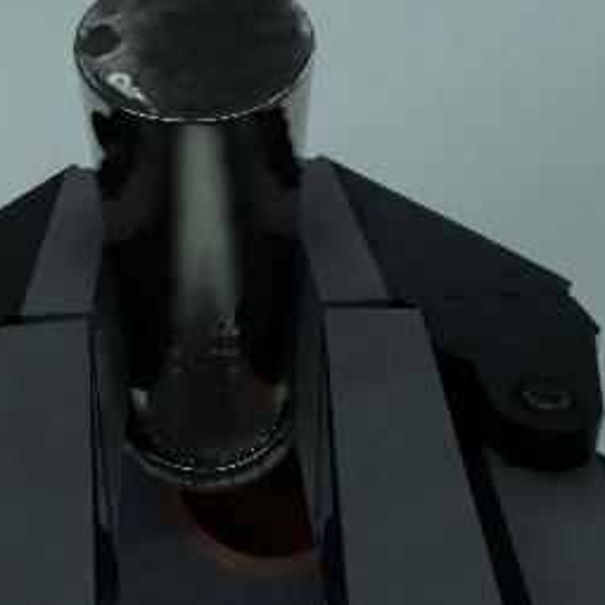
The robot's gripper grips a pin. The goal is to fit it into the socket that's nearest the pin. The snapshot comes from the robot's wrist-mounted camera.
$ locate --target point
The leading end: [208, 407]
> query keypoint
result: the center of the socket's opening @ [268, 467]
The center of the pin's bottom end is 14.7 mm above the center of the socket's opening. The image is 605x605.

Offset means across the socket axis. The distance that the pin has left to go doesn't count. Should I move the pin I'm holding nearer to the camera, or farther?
I should move it nearer.
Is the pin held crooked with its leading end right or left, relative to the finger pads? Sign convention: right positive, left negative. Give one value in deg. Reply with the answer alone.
0.1
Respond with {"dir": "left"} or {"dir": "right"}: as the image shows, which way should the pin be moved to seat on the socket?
{"dir": "right"}
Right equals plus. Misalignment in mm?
-9 mm
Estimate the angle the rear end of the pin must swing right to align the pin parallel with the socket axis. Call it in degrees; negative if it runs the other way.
0.2
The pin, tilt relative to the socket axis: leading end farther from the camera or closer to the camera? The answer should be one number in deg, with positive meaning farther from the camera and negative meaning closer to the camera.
0.4
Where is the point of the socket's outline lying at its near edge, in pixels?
[267, 557]
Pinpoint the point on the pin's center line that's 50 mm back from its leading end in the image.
[198, 158]
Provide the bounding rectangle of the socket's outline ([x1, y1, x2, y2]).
[177, 386, 360, 557]
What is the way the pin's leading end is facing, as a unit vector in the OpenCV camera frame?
[0.01, 0.60, 0.80]
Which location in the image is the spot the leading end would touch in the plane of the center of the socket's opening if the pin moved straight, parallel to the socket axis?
[209, 453]
